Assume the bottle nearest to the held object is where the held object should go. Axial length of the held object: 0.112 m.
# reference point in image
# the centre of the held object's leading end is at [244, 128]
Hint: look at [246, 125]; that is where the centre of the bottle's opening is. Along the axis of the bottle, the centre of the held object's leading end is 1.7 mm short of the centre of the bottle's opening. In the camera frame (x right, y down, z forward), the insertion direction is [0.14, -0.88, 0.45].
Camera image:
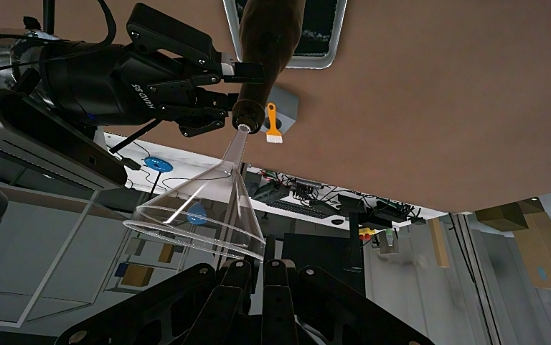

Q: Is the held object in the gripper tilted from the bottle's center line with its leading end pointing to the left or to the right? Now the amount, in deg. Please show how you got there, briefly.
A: Leading end at [244, 128]
50 mm back along its center line: [227, 172]
If it were straight, that would be at [232, 173]
The difference has a component of 5.2 px to the left
At about 1.19 px/mm, that's 5.2 / 1.19 = 4.4 mm
Its rear end leans asin(4.4 / 50) = 5° that way, so its leading end points to the right
=> 5° right
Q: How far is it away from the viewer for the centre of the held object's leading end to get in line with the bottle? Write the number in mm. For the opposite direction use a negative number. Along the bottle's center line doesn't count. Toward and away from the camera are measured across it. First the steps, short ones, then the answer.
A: Leading end at [244, 128], bottle at [246, 125]
Gap along the axis ≈ 1.7 mm
Pushed straight in, it lands at [244, 126]
Its miss has a component of 1.9 px away from the viewer
Scale that way ≈ 0.64 px/mm
Offset = 1.9 / 0.64 = 3.0 mm
=> -3.0
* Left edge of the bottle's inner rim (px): [235, 122]
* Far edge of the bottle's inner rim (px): [244, 131]
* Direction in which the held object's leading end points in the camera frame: [0.22, -0.86, 0.46]
